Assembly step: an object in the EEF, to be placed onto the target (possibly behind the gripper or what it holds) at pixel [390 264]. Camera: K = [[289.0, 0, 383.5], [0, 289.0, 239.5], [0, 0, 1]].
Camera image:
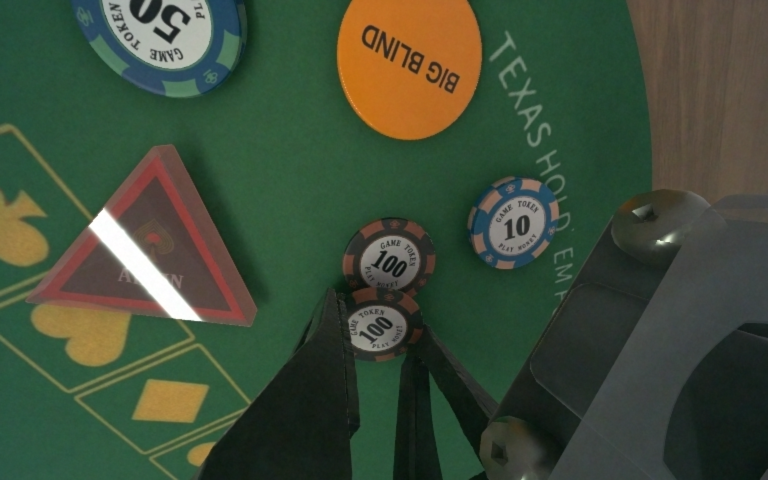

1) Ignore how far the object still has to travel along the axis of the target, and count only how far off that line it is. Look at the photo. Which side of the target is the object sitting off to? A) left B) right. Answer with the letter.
A
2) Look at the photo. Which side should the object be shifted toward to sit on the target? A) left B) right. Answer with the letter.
B
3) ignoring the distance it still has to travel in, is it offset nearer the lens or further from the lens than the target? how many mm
further from the lens, 21 mm
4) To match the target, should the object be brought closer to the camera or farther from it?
Closer
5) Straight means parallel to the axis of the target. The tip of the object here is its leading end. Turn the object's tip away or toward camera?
away
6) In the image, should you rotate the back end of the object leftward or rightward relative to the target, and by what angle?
Rightward, 8°
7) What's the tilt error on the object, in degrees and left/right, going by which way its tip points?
8° right
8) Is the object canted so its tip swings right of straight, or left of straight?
Right
